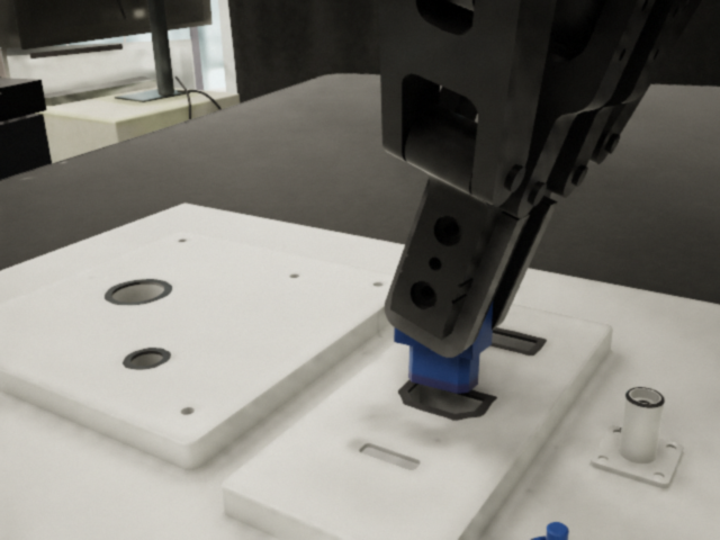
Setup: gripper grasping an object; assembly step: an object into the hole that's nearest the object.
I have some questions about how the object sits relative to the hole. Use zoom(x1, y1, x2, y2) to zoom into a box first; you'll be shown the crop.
zoom(360, 310, 520, 470)
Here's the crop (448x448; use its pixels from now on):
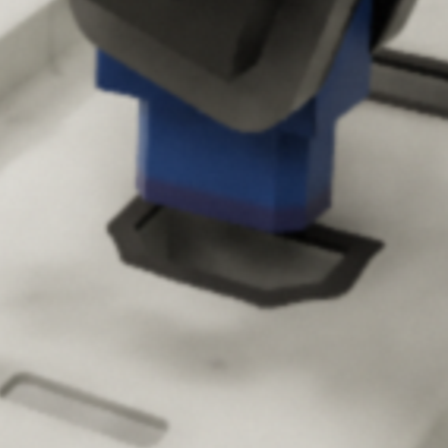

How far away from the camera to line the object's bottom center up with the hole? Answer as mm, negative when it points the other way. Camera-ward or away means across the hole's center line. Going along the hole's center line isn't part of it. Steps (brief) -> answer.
Bottom at (227,201), hole at (229,245)
Gap along the axis ≈ 2.7 mm
Pushed straight in, it lands at (227,227)
Its miss has a component of 17.9 px further from the camera
Scale that way ≈ 5.88 px/mm
Offset = 17.9 / 5.88 = 3.0 mm
So: -3.0

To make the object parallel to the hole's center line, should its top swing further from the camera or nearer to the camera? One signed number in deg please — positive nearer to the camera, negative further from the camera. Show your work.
If it were straight, the object would be seen about 60° from end-on
It's seen about 66° from end-on
Its top leans 66 - 60 = 6° further from the camera, so its bottom points nearer to the camera
So: 6
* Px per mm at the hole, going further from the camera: 6.0
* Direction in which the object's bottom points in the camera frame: [0.00, 0.96, 0.27]
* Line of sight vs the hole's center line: 59°
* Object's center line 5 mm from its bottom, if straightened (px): (228,152)
